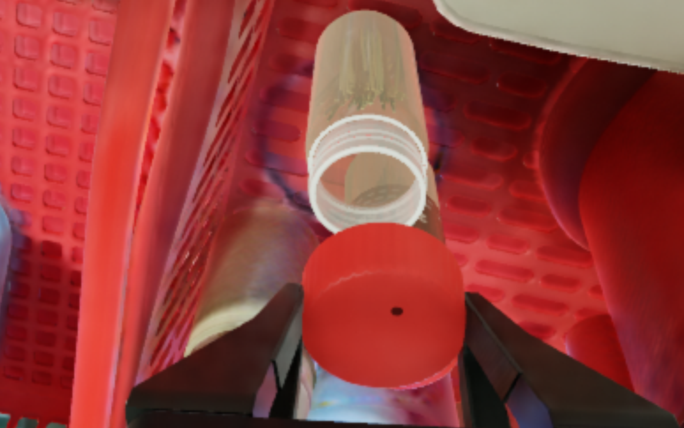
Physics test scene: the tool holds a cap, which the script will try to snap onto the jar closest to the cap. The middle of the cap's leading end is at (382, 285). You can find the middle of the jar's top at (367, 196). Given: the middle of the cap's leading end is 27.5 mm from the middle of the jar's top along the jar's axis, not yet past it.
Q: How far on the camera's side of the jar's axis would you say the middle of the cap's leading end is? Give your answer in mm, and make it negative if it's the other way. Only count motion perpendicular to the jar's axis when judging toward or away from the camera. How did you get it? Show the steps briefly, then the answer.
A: Leading end at (382, 285), jar at (367, 196)
Gap along the axis ≈ 27.5 mm
Pushed straight on, it lands at (379, 220)
Its miss has a component of 24.1 px farther from the camera
Scale that way ≈ 2.72 px/mm
Offset = 24.1 / 2.72 = 8.9 mm
Answer: -8.9

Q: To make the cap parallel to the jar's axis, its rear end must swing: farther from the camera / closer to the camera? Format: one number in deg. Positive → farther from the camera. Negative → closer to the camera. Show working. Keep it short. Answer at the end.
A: Leading end at (382, 285)
10 mm back along its center line: (382, 313)
If it were straight, that would be at (383, 313)
The difference has a component of 0.1 px farther from the camera
At about 2.9 px/mm, that's 0.1 / 2.9 = 0.0 mm
Its rear end leans asin(0.0 / 10) = 0° that way
Answer: 0

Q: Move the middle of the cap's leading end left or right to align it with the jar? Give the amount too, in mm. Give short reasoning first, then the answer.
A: Leading end at (382, 285), jar at (367, 196)
Gap along the axis ≈ 27.5 mm
Pushed straight on, it lands at (379, 220)
Its miss has a component of 10.6 px right
Scale that way ≈ 3.38 px/mm
Offset = 10.6 / 3.38 = 3.1 mm
Answer: left, 3.1 mm
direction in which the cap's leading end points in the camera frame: [0.03, -0.48, 0.88]
